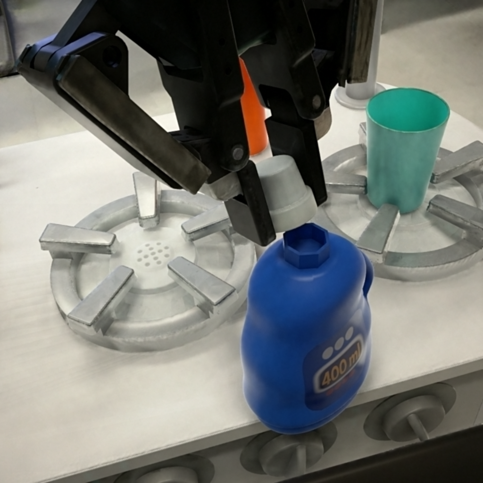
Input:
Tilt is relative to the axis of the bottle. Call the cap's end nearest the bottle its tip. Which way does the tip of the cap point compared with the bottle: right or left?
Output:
Right

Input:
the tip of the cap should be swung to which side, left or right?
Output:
left

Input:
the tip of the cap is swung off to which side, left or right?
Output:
right

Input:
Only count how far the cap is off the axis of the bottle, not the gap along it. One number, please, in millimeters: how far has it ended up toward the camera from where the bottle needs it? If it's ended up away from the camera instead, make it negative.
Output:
-4.4 mm

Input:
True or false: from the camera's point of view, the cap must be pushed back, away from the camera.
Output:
False

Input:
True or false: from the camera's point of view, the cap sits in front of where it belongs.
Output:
False

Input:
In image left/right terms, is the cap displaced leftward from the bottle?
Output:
Yes

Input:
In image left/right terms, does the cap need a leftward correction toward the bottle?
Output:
No

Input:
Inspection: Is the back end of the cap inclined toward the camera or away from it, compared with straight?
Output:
The back end is inclined 17° away from the camera.

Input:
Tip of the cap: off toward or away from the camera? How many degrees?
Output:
Toward, 17°

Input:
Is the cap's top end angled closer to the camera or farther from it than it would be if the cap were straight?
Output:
It's angled farther from the camera.
